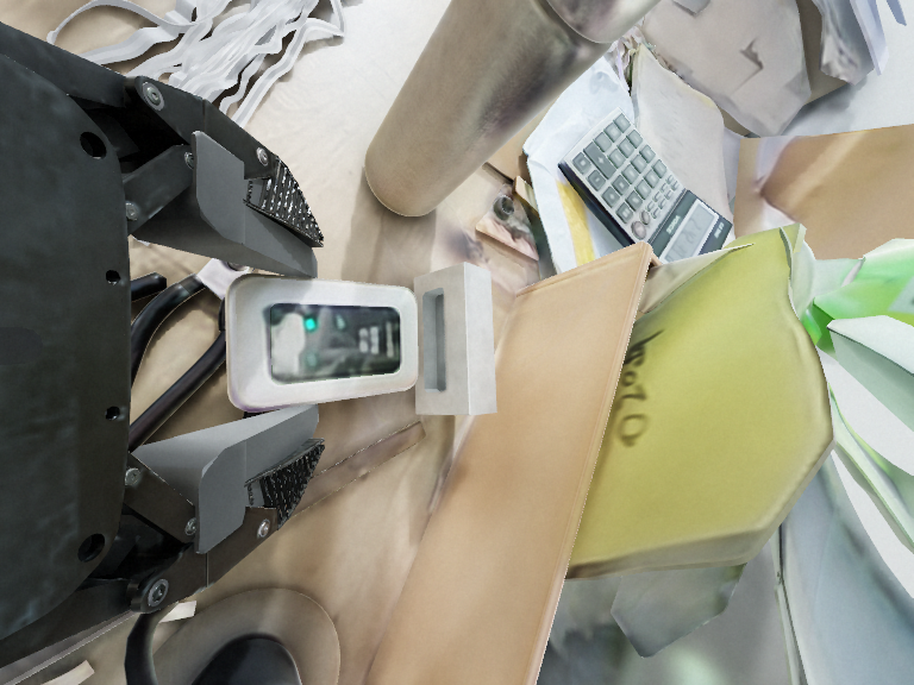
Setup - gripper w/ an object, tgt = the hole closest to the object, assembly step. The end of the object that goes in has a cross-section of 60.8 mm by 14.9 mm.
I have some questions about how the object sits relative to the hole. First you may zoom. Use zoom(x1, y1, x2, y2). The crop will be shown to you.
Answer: zoom(110, 160, 460, 510)
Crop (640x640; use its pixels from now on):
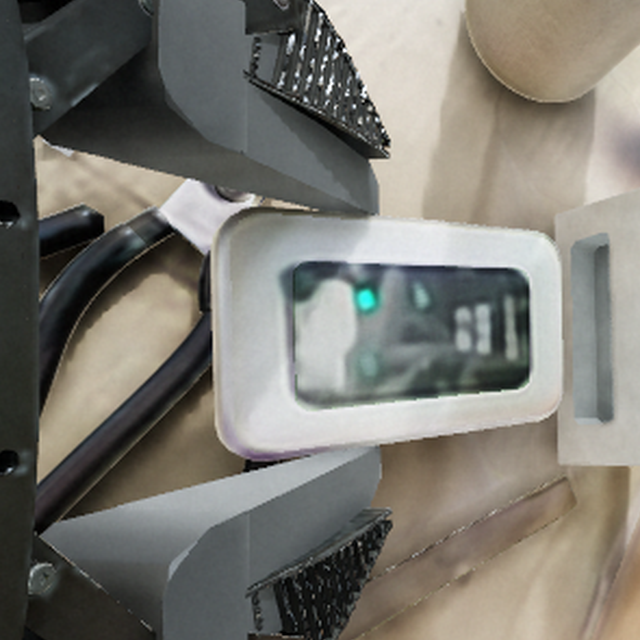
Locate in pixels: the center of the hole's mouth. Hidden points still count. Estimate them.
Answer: (591,328)
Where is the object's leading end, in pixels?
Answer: (553,325)
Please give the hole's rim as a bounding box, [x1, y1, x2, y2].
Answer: [570, 230, 614, 425]
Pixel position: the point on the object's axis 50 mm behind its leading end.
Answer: (408,328)
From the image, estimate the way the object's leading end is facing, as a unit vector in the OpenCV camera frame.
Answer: [0.75, -0.03, 0.66]
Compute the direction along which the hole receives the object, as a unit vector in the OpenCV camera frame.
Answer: [0.65, 0.08, 0.76]
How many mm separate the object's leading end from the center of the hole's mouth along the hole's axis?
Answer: 11 mm
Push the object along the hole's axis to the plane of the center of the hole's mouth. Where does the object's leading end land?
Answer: (575,328)
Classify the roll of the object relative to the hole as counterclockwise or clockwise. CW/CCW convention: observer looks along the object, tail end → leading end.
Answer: clockwise
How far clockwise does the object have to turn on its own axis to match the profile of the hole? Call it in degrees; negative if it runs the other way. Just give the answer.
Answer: -7
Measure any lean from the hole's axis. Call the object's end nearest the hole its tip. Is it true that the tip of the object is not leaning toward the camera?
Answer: No
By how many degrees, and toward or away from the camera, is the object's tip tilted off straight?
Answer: 8 degrees, toward the camera.
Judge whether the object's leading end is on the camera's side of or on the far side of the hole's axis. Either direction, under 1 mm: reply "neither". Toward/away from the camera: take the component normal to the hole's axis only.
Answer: far side
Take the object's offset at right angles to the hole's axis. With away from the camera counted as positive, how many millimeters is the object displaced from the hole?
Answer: 8 mm
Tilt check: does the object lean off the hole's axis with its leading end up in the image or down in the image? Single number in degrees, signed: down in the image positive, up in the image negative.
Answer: -7
